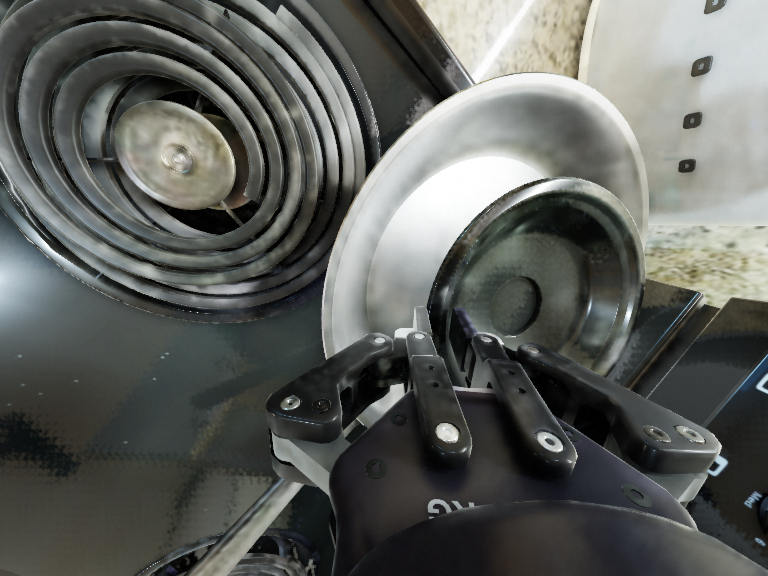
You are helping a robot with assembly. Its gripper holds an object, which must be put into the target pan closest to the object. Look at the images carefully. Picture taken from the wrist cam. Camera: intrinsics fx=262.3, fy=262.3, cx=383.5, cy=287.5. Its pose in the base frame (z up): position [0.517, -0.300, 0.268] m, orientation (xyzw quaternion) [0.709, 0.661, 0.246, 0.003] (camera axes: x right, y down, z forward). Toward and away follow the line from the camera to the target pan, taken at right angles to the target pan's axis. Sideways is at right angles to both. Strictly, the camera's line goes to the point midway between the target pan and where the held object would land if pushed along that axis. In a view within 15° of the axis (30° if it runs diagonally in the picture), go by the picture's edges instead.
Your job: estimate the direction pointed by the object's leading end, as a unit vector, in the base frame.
[0.09, 0.09, -0.99]
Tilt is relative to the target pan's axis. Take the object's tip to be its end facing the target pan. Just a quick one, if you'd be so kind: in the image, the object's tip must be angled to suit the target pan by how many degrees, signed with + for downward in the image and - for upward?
-2.2°
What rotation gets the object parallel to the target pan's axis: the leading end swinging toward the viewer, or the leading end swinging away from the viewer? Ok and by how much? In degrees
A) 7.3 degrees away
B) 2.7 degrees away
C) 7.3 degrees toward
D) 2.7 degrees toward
C
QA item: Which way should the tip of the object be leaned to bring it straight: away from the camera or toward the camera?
The tip should be leaned 7.3° toward the camera.
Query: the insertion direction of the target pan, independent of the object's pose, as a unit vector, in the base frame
[0.00, 0.00, -1.00]
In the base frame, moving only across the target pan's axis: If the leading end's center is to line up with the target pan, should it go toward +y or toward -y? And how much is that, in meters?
+y, 0.0027 m
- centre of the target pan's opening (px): (511, 301)
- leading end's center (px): (512, 305)
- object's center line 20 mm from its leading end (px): (530, 313)
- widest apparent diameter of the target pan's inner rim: 388 px
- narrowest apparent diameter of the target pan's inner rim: 276 px
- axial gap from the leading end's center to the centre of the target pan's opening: 0.0040 m
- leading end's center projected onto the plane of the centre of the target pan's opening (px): (508, 303)
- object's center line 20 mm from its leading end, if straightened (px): (532, 315)
